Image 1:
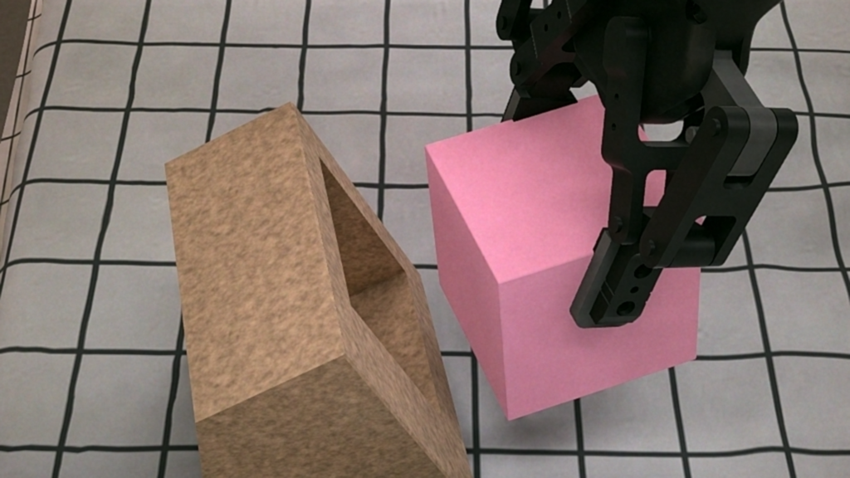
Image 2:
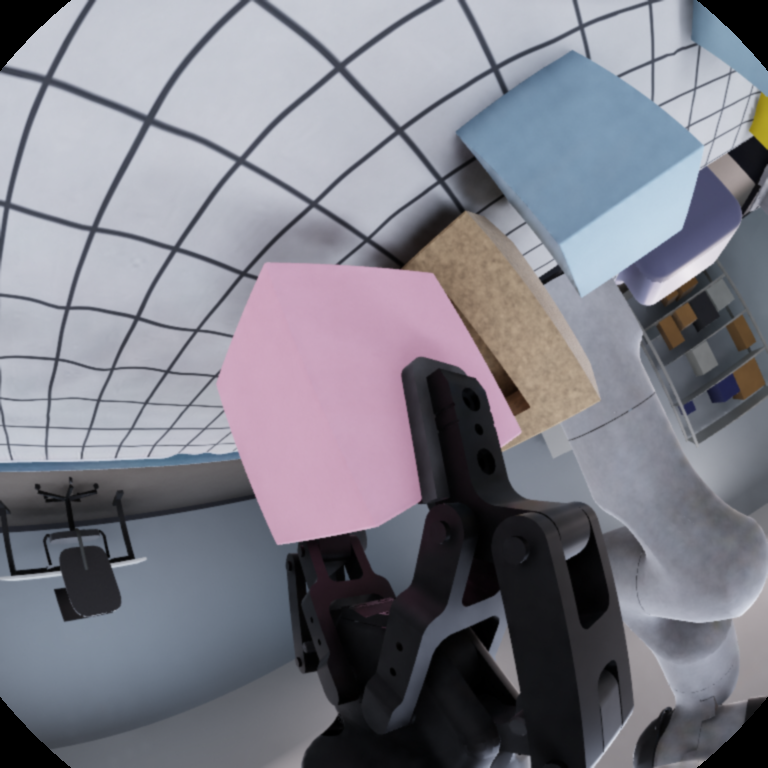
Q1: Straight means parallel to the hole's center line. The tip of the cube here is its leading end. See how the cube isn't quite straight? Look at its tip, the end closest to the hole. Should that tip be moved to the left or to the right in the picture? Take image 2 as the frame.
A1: Left
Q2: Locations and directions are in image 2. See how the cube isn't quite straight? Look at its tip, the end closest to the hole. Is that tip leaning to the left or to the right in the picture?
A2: Right
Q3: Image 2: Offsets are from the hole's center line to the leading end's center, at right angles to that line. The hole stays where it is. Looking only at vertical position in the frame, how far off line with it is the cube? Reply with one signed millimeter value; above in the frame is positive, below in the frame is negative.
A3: +11 mm
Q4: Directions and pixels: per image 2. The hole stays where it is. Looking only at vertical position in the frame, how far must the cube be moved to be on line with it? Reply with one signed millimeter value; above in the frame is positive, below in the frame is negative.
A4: -11 mm
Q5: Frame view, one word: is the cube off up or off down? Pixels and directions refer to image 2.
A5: up
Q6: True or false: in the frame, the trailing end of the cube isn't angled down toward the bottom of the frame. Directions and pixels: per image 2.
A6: True
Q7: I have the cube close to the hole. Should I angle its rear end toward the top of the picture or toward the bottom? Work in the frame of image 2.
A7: Bottom
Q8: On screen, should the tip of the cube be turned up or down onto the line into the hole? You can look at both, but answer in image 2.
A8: up
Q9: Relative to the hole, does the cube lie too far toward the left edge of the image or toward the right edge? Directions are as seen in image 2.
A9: It lies too far toward the right edge.
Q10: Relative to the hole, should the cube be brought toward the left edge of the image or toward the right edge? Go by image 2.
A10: It should be brought toward the left edge.
